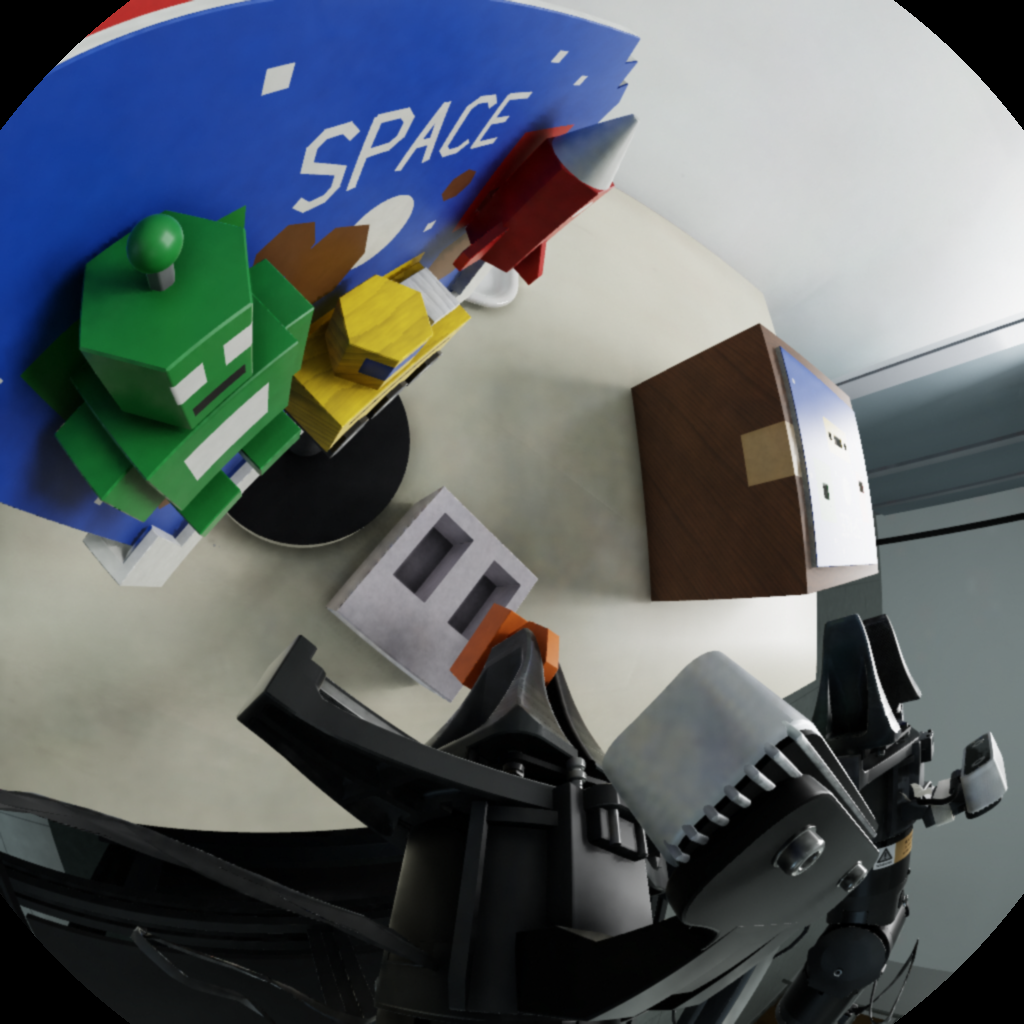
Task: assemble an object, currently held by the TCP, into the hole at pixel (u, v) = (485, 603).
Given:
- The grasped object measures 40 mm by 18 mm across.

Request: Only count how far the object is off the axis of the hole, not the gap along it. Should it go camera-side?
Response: No.
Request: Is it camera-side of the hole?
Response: Yes.
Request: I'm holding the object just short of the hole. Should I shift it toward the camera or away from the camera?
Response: I should shift it away from the camera.
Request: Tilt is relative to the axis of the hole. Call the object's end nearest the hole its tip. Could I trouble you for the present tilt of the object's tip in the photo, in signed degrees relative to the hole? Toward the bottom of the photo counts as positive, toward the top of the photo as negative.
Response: -9°
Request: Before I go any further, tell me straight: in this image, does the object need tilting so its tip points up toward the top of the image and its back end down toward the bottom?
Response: No
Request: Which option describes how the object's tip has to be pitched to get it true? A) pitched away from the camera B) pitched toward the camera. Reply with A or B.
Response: B
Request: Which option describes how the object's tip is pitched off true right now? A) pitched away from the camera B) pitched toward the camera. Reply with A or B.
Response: A
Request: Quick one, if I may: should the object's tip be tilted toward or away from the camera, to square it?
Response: Toward
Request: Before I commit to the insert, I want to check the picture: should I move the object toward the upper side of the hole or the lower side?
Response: Move it toward the upper side in the picture.
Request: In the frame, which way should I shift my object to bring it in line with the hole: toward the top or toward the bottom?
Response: top
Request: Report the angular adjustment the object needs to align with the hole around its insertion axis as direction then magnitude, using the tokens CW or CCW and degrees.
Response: CW 7
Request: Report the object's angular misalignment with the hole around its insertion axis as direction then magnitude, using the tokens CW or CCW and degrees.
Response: CCW 7
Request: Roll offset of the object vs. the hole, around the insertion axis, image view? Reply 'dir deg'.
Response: ccw 7
